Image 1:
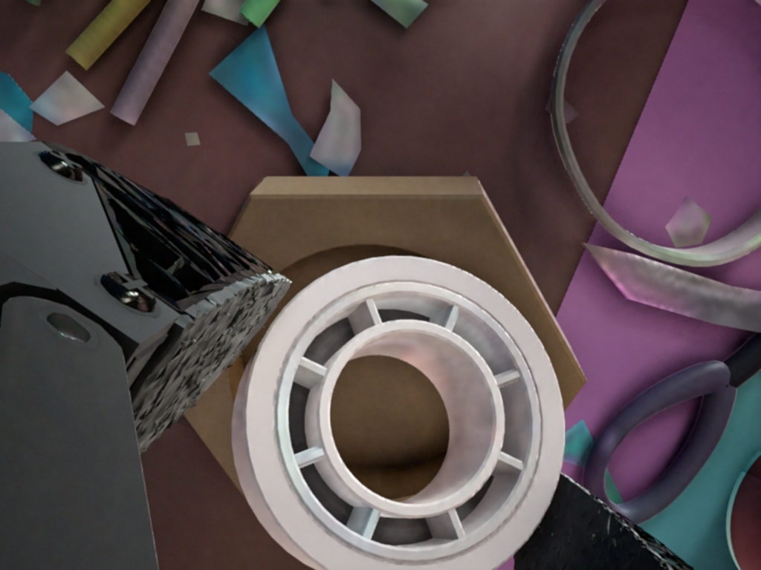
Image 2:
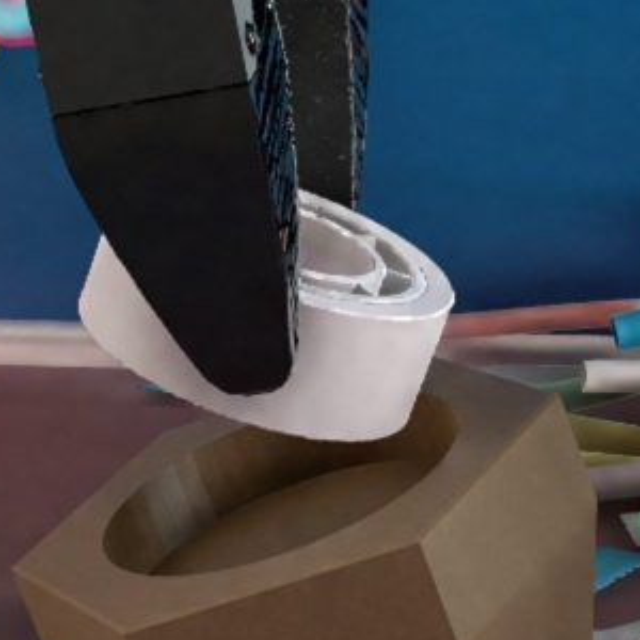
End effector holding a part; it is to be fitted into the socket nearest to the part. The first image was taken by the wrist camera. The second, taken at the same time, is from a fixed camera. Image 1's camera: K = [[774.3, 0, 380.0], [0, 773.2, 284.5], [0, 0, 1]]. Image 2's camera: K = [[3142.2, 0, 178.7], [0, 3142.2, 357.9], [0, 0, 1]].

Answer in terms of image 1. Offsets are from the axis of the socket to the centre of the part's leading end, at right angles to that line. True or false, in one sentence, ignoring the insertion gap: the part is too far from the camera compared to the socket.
False, it is not too far from the camera.

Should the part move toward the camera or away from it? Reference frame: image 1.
away

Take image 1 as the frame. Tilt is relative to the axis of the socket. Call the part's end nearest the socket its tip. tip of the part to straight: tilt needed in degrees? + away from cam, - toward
-37°

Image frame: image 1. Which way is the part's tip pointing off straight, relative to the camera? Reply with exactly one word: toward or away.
away

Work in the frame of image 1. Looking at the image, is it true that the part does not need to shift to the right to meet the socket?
Yes

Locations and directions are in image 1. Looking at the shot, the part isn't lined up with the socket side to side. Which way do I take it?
Left

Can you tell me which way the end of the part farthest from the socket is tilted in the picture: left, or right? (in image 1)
Right
